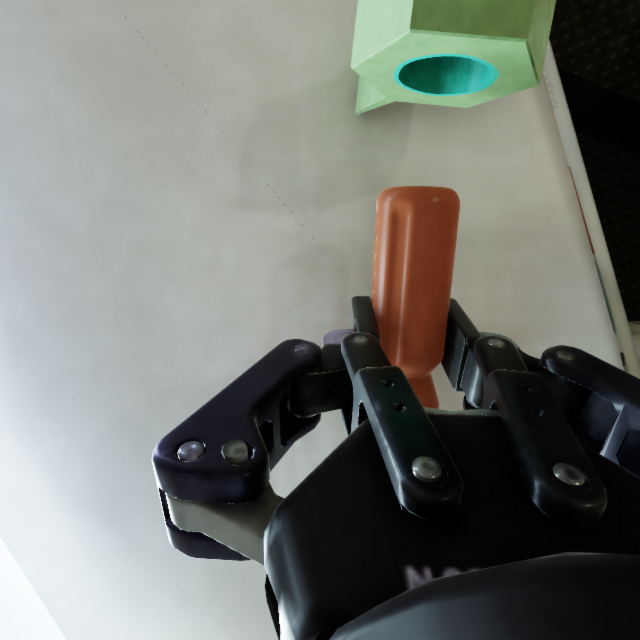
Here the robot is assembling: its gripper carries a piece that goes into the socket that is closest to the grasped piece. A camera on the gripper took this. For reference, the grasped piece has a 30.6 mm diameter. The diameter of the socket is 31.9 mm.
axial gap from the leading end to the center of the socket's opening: 37 mm
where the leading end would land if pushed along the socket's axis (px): [434, 77]
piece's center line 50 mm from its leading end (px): [407, 320]
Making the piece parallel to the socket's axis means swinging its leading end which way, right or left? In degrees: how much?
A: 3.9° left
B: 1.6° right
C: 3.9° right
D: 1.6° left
C
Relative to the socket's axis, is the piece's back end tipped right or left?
right
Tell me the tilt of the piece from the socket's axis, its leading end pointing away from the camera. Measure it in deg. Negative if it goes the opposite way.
-3.3
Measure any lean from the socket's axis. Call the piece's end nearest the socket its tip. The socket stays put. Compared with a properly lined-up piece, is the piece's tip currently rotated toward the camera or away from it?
The tip is rotated 3.3° toward the camera.
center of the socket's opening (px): [444, 77]
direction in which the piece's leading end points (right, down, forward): [0.03, -0.97, -0.23]
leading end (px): [418, 188]
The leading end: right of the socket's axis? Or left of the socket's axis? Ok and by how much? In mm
left, 3 mm
